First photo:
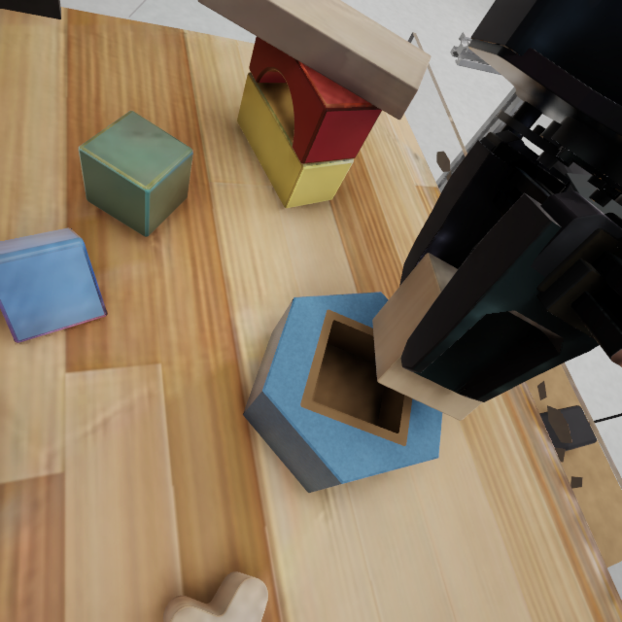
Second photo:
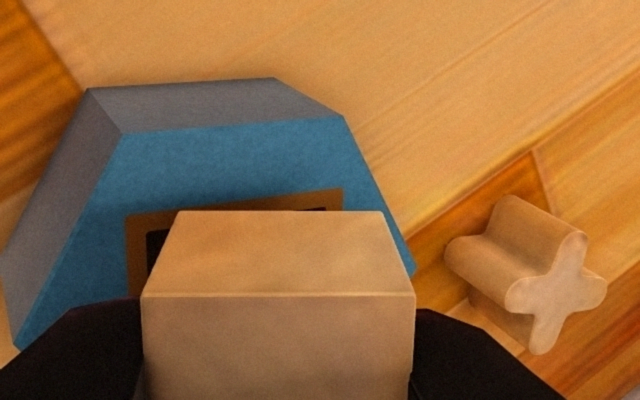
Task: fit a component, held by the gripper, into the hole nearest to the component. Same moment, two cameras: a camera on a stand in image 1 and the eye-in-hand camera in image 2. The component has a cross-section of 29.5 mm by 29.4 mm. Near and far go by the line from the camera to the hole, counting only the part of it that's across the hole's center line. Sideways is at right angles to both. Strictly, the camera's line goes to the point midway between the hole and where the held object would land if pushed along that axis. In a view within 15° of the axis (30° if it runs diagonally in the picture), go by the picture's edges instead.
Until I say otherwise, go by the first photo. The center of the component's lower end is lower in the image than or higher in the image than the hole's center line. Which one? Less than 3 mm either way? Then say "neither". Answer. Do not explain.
lower

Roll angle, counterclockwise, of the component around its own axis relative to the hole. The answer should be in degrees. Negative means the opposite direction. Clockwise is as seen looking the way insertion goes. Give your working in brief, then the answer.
Across its leading end, its midline runs from (373, 348) to (450, 386)
Matched to the hole, that would run from (373, 348) to (450, 386)
So it's rolled about 0°
Answer: 0

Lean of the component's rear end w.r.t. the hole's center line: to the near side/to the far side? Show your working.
If it were straight, the component would be seen about 39° from end-on
It's seen about 60° from end-on
Its rear end leans 60 - 39 = 21° to the far side, so its leading end points to the near side
Answer: far side

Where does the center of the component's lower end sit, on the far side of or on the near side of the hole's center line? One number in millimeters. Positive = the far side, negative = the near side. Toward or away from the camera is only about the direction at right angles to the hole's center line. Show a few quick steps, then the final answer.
The first photo: leading end at (413, 367), hole at (364, 374)
The second photo: leading end at (280, 303), hole at (240, 302)
Let g be the gap along the axis, d the offset away from the first photo's camera, and s the offset downward in the first photo
s ≈ 6.9 mm
In the first photo it looks 13.4 mm out along the axis: 0.54 g + 0.84 d - 0.04 s = 13.4
In the second photo it looks 3.7 mm out along the axis: 0.58 g - 0.77 d - 0.27 s = 3.7
Solving: g = 16.8 mm, d = 5.5 mm
Answer: 5.5
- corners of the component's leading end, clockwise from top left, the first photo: (371, 319), (442, 355), (460, 422), (376, 382)
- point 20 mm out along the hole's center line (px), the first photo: (393, 353)
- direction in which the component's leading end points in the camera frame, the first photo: [-0.48, 0.70, 0.53]
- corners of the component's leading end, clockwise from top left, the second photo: (177, 209), (382, 209), (375, 389), (185, 391)
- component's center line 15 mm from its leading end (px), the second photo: (280, 352)
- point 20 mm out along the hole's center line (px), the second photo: (286, 364)
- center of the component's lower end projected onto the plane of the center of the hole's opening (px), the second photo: (241, 256)
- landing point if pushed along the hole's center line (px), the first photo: (387, 384)

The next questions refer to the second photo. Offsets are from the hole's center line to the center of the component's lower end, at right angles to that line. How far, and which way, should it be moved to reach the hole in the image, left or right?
5.0 mm left
